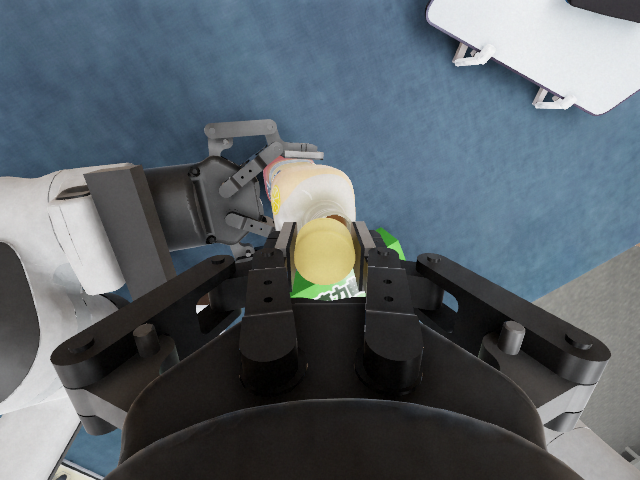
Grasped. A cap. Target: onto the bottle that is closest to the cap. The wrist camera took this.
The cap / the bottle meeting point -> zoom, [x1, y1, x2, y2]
[260, 160, 390, 290]
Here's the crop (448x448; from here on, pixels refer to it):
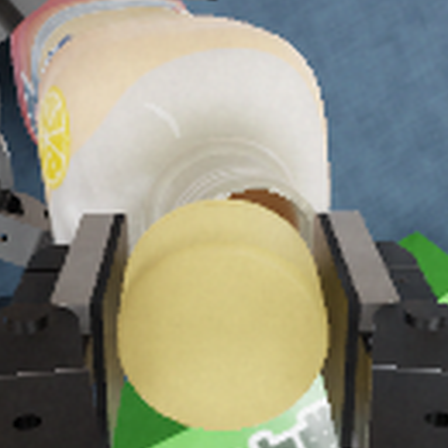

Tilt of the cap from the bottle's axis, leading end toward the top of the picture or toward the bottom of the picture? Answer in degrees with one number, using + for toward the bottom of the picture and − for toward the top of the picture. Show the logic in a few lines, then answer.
Leading end at x=220, y=289
10 mm back along its center line: x=221, y=317
If it were straight, that would be at x=236, y=314
The difference has a component of 2.1 px toward the bottom of the picture
At about 6.13 px/mm, that's 2.1 / 6.13 = 0.3 mm
Its tail end leans asin(0.3 / 10) = 2° that way, so its leading end points toward the top of the picture
=> -2

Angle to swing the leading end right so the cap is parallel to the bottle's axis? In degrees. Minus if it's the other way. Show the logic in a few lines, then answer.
Leading end at x=220, y=289
10 mm back along its center line: x=221, y=317
If it were straight, that would be at x=236, y=314
The difference has a component of 14.3 px left
At about 6.52 px/mm, that's 14.3 / 6.52 = 2.2 mm
Its tail end leans asin(2.2 / 10) = 13° that way, so its leading end points right
=> -13

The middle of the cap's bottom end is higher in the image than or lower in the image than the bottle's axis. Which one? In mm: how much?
2.0 mm lower

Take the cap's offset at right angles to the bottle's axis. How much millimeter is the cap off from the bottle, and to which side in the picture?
7.4 mm to the left

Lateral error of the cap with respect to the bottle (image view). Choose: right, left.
Left
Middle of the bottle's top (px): x=252, y=255
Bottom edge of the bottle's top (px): x=250, y=326
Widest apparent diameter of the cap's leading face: 194 px
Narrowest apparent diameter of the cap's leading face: 176 px
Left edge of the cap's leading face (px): x=123, y=288
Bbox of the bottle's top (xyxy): [176, 181, 325, 325]
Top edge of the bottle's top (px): x=253, y=180
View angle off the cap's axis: 24°
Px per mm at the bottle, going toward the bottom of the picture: 5.6
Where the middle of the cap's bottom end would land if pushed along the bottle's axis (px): x=208, y=270
